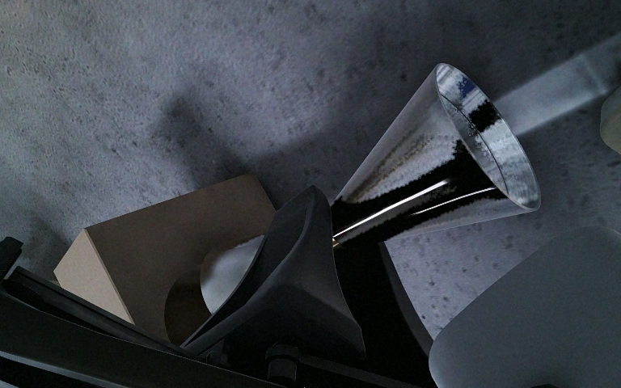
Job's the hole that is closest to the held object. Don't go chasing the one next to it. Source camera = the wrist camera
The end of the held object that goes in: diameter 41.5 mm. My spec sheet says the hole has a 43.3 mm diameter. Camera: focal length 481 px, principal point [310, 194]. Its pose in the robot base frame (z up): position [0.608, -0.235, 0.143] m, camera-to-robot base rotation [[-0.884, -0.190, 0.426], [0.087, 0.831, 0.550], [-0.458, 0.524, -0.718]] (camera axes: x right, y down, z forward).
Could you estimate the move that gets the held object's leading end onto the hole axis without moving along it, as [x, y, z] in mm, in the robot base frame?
[-0.1, 0.1, 14.1]
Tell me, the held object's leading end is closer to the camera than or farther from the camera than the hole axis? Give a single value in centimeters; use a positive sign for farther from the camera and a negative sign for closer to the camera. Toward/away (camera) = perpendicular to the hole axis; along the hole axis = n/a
1.34
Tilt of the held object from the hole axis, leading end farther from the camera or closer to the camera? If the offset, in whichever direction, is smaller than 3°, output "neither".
closer
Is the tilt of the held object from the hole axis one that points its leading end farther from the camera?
no
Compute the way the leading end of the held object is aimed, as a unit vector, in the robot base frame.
[0.74, 0.66, 0.15]
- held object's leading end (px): [244, 288]
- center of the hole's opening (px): [218, 316]
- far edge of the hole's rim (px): [257, 292]
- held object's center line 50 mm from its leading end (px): [329, 234]
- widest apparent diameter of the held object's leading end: 103 px
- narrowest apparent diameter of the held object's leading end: 77 px
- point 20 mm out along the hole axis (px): [243, 302]
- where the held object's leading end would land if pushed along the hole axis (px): [238, 291]
